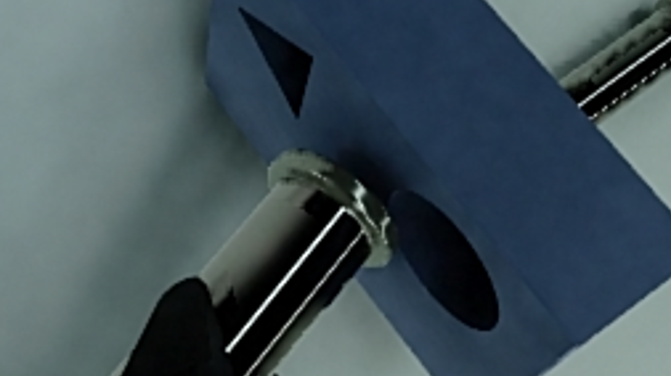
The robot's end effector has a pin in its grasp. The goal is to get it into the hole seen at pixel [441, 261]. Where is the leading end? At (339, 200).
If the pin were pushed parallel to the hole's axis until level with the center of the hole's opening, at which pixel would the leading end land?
(365, 183)
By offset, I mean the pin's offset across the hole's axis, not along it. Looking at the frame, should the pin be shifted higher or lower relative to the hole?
Lower
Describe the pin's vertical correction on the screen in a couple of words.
Move it down
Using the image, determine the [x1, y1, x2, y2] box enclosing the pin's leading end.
[279, 146, 402, 252]
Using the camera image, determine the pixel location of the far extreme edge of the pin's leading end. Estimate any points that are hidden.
(319, 219)
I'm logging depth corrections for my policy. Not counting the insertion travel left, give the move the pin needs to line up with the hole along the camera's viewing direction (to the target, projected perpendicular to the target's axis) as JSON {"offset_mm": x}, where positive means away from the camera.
{"offset_mm": -8.4}
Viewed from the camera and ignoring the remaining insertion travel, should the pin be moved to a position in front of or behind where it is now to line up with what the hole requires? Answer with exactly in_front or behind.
in_front
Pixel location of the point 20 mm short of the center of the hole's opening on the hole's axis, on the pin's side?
(344, 328)
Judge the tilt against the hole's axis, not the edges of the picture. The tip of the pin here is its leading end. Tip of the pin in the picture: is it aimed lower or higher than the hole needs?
higher
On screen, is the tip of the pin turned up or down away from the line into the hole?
up
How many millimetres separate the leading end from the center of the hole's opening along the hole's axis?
5.6 mm
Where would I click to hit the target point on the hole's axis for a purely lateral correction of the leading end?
(414, 279)
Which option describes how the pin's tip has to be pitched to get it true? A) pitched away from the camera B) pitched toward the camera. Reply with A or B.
B
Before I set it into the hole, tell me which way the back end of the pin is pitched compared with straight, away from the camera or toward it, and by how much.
Toward the camera by 4°
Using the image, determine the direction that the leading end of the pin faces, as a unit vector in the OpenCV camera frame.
[0.62, -0.70, 0.36]
